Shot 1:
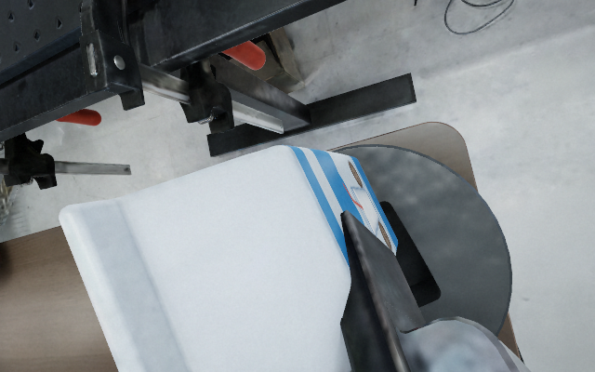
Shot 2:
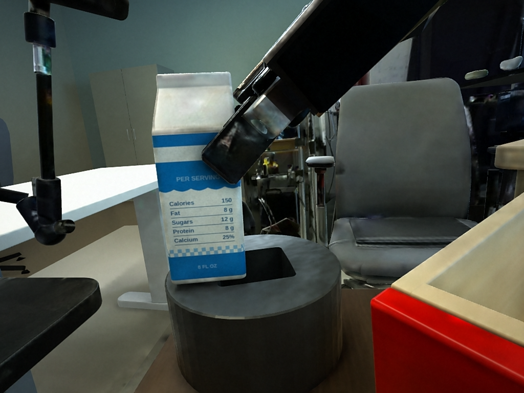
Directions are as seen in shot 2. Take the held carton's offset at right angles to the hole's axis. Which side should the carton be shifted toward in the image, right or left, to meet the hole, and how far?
Right, 24 mm
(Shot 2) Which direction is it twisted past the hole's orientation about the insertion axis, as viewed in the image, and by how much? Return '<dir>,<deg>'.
clockwise,3.7
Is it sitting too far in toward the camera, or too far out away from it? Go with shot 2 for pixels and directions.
Too far in toward the camera
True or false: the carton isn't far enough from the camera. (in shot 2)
True
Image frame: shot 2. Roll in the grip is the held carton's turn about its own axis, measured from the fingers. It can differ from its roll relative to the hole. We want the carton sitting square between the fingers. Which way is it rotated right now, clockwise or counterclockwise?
Right now it's rotated clockwise, by 7.8°.
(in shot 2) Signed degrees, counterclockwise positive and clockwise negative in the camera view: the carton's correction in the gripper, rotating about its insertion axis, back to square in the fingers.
7.8°
